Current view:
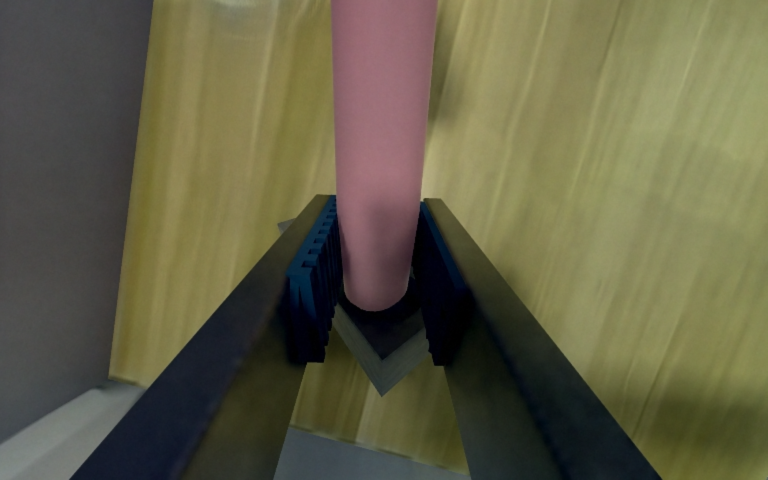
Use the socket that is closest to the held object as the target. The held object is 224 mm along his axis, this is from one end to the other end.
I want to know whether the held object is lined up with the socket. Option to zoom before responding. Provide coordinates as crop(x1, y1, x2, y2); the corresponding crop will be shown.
crop(180, 60, 540, 420)
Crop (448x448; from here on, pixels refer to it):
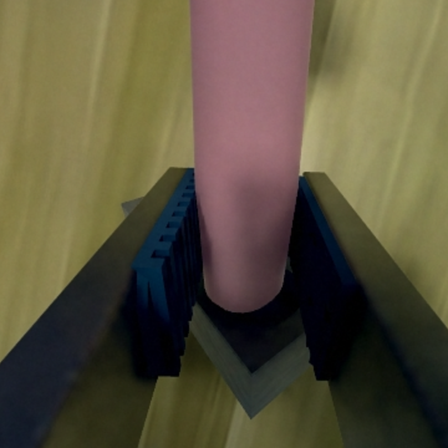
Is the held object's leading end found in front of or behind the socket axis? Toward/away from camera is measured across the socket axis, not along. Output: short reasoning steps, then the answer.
Leading end at (244, 287), socket at (263, 291)
Gap along the axis ≈ 3.5 mm
Pushed straight in, it lands at (244, 295)
Its miss has a component of 4.6 px toward the viewer
Scale that way ≈ 2.5 px/mm
Offset = 4.6 / 2.5 = 1.8 mm
Answer: In front
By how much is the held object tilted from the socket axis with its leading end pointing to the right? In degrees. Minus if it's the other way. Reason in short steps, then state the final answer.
Leading end at (244, 287)
50 mm back along its center line: (246, 117)
If it were straight, that would be at (242, 117)
The difference has a component of 4.3 px to the right
At about 5.02 px/mm, that's 4.3 / 5.02 = 0.9 mm
Its tail end leans asin(0.9 / 50) = 1° that way, so its leading end points to the left
Answer: -1
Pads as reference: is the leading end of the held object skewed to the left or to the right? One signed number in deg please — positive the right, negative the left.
1
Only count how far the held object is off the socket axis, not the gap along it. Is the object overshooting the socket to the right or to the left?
left
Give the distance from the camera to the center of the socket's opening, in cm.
9.0 cm
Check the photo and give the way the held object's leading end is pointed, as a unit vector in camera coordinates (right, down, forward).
[-0.03, 0.81, 0.58]
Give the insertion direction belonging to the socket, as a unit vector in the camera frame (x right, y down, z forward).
[-0.01, 0.81, 0.58]
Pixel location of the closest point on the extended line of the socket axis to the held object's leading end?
(263, 283)
